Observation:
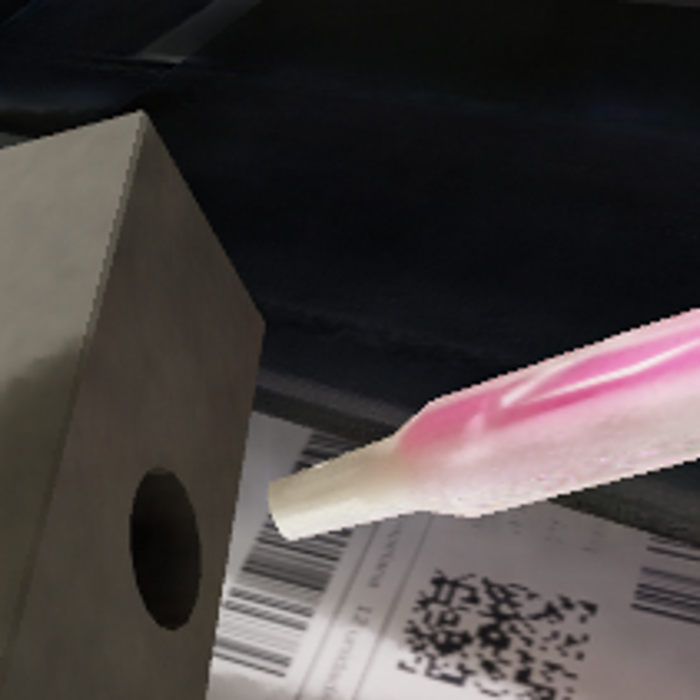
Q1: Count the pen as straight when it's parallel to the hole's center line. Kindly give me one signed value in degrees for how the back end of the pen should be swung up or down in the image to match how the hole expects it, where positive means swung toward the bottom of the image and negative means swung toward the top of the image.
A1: +11.5°

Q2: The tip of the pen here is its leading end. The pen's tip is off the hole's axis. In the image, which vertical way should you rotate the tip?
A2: Up

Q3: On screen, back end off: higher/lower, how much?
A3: Higher, 11.5°

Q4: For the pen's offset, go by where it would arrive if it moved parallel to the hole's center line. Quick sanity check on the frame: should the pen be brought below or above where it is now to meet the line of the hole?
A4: Below

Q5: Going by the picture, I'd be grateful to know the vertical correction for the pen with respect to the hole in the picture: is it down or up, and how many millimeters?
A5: Down, 2.6 mm

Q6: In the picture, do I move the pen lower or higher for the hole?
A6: Move it lower in the picture.

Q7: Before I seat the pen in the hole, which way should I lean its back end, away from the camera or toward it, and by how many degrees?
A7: Away from the camera, by 2.8 degrees.

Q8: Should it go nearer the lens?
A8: No

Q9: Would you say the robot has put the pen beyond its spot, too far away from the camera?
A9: No
